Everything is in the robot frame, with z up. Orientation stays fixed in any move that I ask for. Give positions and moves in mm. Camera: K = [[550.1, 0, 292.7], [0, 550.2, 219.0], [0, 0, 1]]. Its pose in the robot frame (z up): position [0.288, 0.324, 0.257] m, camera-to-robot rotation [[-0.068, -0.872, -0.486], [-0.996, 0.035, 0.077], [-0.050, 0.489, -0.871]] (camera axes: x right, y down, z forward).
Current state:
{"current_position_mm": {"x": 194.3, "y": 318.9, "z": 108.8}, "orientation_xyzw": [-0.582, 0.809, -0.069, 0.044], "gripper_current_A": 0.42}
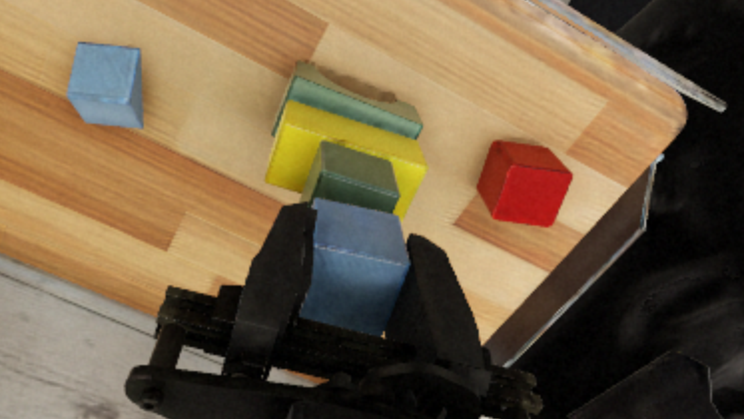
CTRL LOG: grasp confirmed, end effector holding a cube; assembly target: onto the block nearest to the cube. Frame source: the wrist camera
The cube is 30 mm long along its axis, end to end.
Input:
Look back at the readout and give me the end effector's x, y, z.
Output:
{"x": 194.3, "y": 318.9, "z": 108.8}
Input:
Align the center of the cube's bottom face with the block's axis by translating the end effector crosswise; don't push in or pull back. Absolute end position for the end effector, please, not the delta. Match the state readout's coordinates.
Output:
{"x": 198.5, "y": 318.3, "z": 108.8}
